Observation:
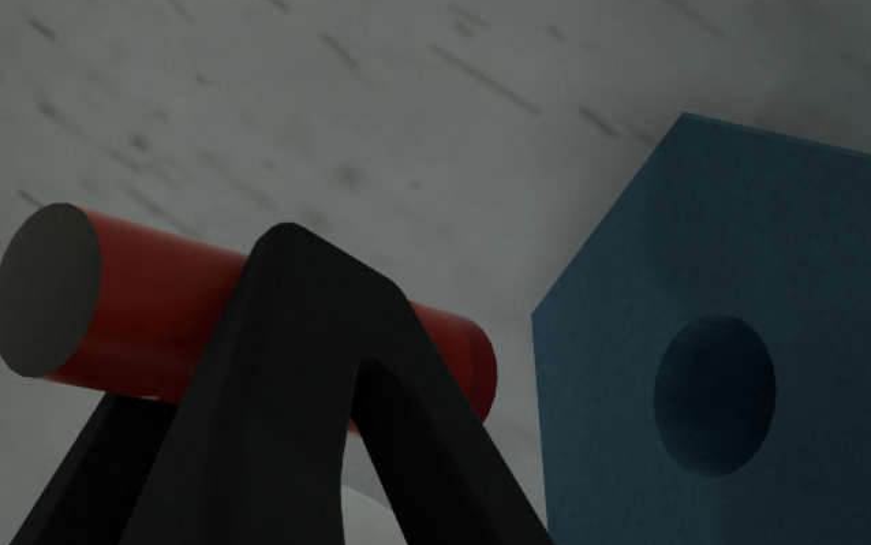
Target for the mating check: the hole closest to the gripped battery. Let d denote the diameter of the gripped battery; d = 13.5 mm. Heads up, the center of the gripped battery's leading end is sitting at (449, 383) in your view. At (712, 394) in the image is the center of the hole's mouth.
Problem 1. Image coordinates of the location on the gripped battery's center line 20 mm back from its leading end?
(309, 351)
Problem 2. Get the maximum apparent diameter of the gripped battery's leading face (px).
139
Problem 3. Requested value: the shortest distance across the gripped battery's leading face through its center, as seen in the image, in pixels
107
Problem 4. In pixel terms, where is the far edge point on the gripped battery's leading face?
(398, 375)
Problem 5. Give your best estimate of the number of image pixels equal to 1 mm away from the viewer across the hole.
7.0
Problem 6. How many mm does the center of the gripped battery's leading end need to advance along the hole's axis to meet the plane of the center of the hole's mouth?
31.0 mm
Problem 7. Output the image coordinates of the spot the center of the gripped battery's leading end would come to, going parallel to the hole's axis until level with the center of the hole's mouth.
(676, 412)
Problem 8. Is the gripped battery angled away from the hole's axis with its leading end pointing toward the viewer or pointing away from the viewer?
away
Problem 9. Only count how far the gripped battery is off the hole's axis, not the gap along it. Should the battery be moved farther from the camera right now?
No
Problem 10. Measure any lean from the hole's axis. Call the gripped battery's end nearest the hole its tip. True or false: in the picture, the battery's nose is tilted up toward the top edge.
False
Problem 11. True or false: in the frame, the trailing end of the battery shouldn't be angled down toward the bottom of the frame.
False
